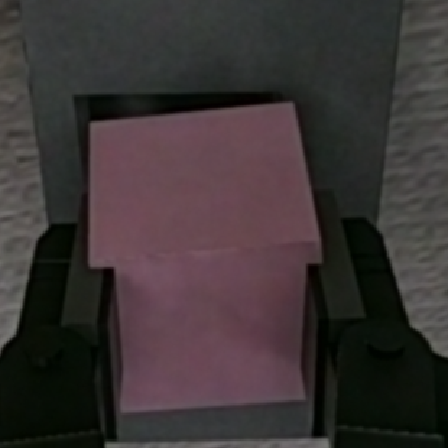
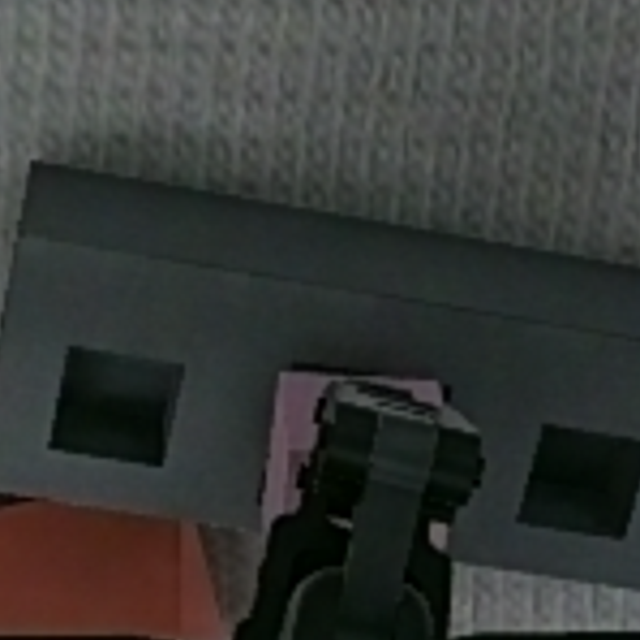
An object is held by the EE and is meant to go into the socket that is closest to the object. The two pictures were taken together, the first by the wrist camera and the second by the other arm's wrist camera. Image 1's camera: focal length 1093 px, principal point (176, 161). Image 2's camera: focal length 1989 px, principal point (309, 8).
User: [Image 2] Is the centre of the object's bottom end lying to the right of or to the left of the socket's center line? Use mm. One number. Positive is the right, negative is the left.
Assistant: -1.1
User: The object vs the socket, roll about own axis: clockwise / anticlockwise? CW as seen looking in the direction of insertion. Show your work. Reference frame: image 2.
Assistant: Across its leading end, its midline runs from (269, 440) to (428, 451)
Matched to the socket, that would run from (270, 432) to (426, 459)
So it's rolled about 6° anticlockwise
=> Anticlockwise
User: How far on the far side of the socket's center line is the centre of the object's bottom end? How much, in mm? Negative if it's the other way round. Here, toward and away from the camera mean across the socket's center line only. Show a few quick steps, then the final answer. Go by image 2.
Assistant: Image 2: leading end at (349, 445), socket at (353, 445)
Image 1: leading end at (204, 190), socket at (180, 174)
Let g be the gap along the axis, d the offset away from image 2's camera, and s the offset to the right in image 2
s ≈ -1.1 mm
In image 2 it looks -0.1 mm out along the axis: 0.52 g + 0.86 d = -0.1
In image 1 it looks 4.3 mm across the axis (right is positive): -0.93 d + 0.36 s = 4.3
Solving: g = 8.2 mm, d = -5.0 mm
=> -5.0
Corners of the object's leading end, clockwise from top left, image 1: (90, 122), (295, 98), (309, 252), (125, 271)
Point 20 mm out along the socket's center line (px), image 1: (182, 248)
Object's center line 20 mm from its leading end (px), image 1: (207, 267)
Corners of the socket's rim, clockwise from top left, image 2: (290, 359), (453, 386), (415, 528), (256, 503)
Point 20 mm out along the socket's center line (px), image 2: (361, 494)
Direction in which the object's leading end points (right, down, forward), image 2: [-0.05, -0.32, 0.95]
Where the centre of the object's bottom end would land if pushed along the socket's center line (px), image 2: (346, 427)
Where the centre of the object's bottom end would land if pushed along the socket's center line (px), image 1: (203, 162)
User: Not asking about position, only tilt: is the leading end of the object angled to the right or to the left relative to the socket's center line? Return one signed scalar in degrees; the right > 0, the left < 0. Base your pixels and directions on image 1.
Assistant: 0
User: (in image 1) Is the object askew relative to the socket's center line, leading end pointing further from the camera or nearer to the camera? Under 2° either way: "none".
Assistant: none
